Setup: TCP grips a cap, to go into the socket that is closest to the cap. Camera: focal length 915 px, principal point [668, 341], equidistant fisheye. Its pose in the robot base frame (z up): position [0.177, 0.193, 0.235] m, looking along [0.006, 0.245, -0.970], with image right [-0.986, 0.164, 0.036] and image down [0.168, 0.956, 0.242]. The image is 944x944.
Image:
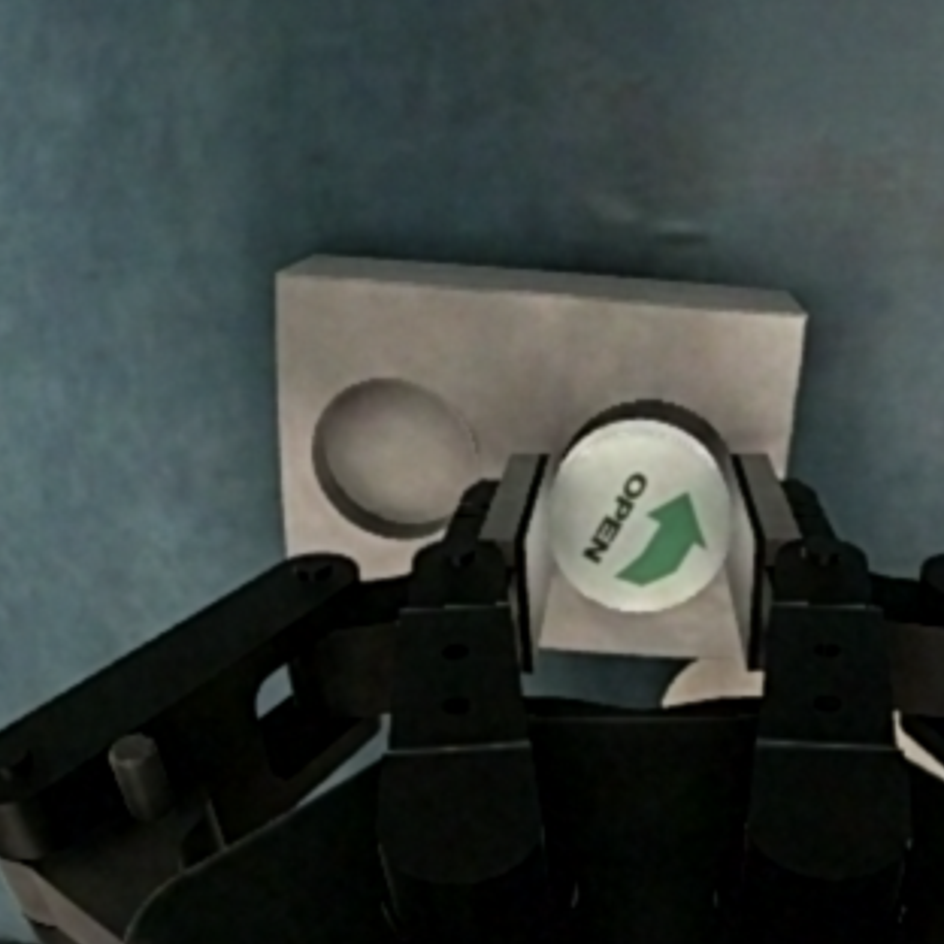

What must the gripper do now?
Tilt the cap's back end 13° away from the camera, pivoting on its leading end. Shift the cap 1.6 mm right and 2.7 mm away from the camera. Then slide it straight in.

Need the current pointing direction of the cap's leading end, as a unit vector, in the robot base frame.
[0.04, 0.21, -0.98]

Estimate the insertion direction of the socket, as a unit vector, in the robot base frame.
[0.00, 0.00, -1.00]

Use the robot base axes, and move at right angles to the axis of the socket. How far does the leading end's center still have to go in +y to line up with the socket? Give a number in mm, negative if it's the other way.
2.9
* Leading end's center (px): [639, 507]
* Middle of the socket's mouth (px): [647, 484]
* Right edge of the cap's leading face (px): [727, 504]
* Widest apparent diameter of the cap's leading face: 176 px
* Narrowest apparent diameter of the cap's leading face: 171 px
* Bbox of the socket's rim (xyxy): [559, 400, 735, 561]
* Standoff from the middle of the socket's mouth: 17.1 mm
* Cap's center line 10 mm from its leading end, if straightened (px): [639, 531]
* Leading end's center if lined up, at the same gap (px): [648, 520]
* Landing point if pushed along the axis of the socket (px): [638, 471]
